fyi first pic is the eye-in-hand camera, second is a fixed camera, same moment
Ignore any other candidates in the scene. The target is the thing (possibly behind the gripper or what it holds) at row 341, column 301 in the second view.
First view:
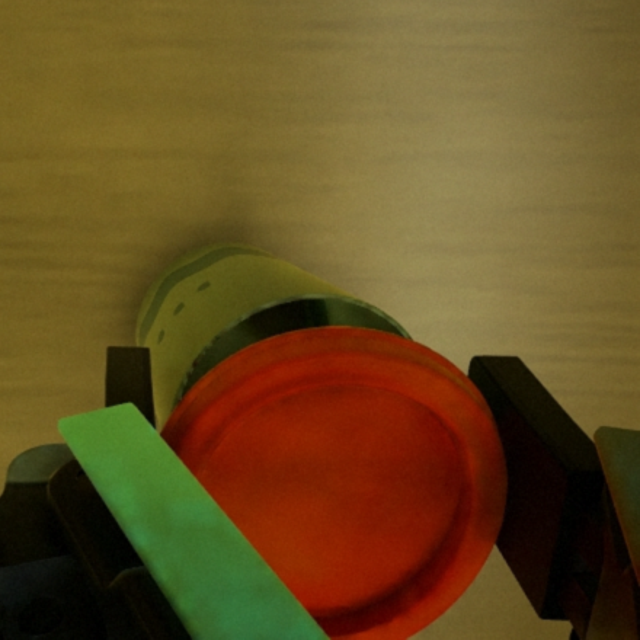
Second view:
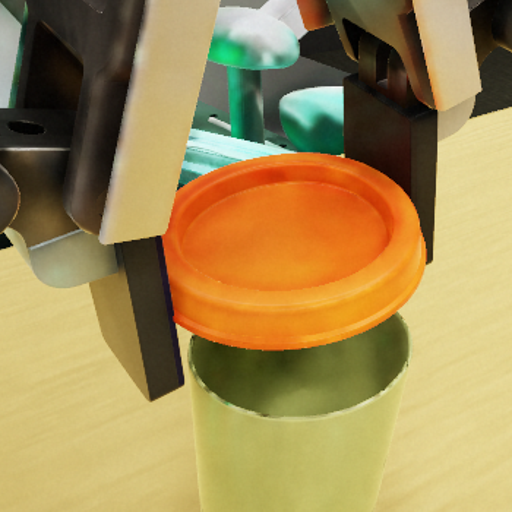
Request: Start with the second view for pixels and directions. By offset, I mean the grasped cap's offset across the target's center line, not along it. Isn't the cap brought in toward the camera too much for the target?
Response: Yes

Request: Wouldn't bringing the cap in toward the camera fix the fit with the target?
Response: No

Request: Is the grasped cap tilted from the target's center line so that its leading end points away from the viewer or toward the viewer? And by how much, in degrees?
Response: Away, 5 deg

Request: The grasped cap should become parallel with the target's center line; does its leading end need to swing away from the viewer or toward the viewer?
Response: Toward

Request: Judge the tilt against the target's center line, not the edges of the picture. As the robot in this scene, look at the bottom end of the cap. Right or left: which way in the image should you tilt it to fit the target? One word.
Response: left

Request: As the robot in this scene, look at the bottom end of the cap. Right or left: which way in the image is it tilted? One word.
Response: right
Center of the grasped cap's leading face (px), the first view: x=321, y=490
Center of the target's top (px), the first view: x=302, y=425
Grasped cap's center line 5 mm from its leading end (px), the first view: x=329, y=508
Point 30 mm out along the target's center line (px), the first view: x=361, y=508
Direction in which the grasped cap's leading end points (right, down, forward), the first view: [0.00, -0.32, 0.95]
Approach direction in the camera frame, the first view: [-0.07, -0.26, 0.96]
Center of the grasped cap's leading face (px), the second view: x=289, y=253
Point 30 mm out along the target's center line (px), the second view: x=298, y=205
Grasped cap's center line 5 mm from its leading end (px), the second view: x=288, y=231
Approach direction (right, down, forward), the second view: [-0.02, 0.91, 0.41]
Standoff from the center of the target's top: 21.5 mm
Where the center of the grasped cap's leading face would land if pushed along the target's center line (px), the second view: x=292, y=349
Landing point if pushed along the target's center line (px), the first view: x=284, y=433

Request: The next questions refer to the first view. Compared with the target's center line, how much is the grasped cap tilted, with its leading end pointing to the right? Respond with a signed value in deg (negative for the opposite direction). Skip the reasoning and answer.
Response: 4

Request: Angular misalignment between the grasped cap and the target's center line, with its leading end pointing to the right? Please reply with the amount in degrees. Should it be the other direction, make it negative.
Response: 4

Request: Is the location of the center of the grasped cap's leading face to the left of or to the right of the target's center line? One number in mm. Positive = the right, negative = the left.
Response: -3.1

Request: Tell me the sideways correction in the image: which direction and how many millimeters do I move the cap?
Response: Right, 3.1 mm
